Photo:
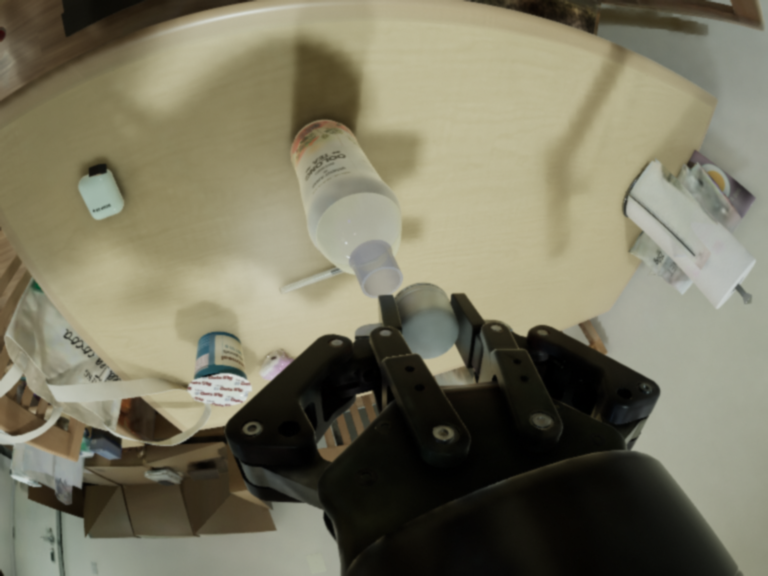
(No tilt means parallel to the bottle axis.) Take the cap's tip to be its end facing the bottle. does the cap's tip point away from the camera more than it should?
yes
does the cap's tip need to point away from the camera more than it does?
no
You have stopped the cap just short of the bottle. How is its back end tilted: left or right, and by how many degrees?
Left, 5°
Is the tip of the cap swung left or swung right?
It's swung right.
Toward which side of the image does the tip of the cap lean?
Right
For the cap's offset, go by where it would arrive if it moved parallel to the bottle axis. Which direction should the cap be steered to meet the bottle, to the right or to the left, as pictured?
It should be steered to the left.
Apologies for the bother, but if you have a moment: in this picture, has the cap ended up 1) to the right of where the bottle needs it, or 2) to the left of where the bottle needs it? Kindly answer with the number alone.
1
